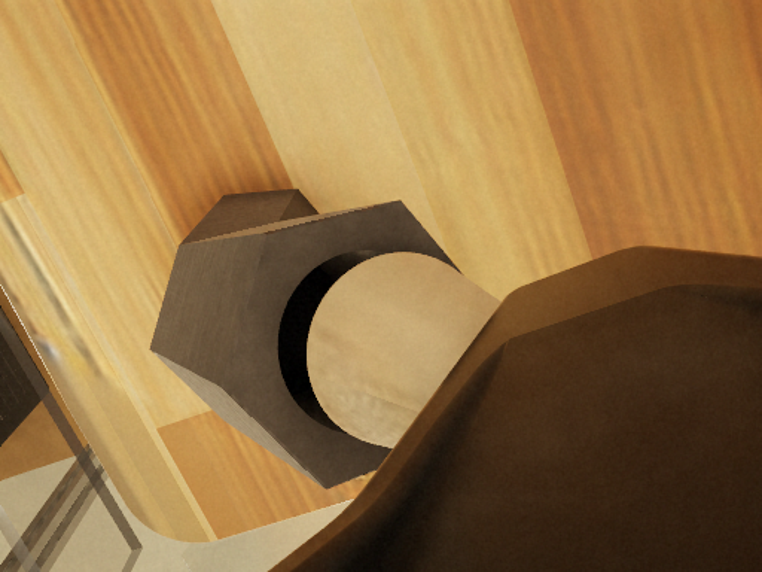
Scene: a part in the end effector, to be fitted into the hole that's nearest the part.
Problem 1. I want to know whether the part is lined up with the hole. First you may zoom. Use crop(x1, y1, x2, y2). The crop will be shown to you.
crop(150, 160, 530, 540)
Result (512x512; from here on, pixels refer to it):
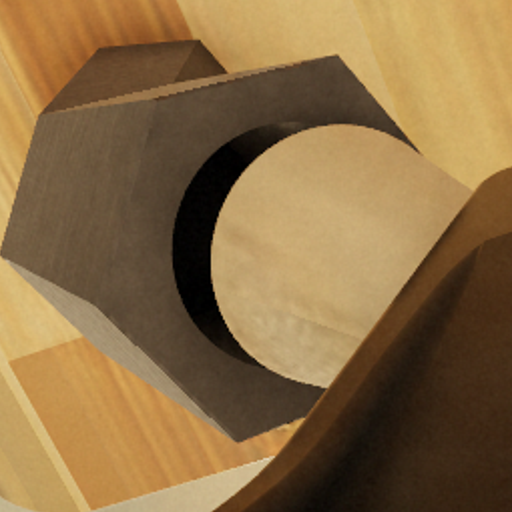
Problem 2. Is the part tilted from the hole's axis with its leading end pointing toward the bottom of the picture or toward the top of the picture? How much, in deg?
5° up
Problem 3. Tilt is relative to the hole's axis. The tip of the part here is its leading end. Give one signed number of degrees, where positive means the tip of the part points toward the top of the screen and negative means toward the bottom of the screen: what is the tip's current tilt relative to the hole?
5
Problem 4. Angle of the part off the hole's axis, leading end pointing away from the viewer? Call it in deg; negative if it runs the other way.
4
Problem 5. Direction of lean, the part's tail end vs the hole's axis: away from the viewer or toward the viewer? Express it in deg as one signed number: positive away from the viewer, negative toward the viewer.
-4
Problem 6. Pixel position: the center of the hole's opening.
(290, 245)
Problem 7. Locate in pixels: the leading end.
(335, 254)
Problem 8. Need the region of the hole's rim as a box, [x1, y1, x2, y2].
[171, 122, 398, 368]
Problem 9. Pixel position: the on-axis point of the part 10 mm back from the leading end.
(377, 273)
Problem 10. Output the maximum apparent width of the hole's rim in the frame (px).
247
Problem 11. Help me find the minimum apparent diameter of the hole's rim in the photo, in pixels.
225
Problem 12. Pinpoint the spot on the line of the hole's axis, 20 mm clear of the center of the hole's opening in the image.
(385, 264)
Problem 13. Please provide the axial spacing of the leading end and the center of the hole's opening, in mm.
9.8
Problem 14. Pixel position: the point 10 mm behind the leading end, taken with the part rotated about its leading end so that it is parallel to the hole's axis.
(387, 264)
